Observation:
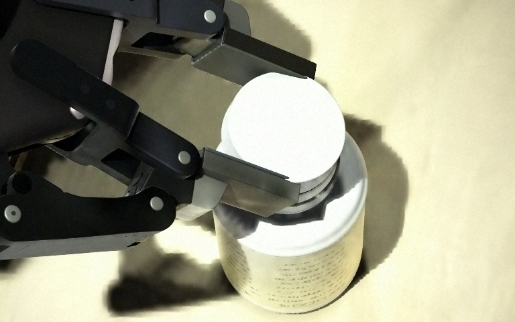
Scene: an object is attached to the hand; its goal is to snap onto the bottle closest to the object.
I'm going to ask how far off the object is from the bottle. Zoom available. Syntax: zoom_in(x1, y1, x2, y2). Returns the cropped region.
zoom_in(180, 50, 370, 240)
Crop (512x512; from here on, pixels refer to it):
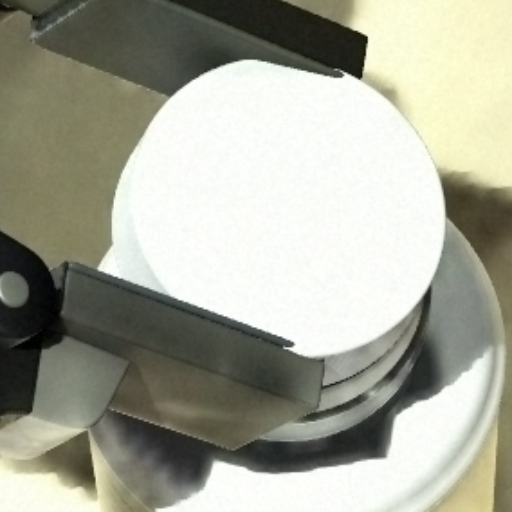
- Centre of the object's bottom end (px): (270, 238)
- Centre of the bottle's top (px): (286, 266)
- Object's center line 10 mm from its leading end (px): (288, 207)
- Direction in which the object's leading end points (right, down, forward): [-0.20, 0.36, 0.91]
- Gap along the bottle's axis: 0.9 cm
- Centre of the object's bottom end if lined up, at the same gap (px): (285, 238)
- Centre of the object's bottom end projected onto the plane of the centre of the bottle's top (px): (271, 266)
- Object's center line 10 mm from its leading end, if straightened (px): (268, 204)
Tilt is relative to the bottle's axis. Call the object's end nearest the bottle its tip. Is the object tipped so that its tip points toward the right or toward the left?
Its tip points toward the left.
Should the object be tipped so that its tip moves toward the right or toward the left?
Its tip should move toward the right.
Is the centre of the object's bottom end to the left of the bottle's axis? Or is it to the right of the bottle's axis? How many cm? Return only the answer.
0.2 cm left
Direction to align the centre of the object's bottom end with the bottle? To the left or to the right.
Right
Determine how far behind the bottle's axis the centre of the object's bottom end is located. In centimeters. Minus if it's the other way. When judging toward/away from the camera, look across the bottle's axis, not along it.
0.0
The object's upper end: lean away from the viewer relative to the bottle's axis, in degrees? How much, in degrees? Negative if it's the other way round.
-2.6
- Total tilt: 13.9°
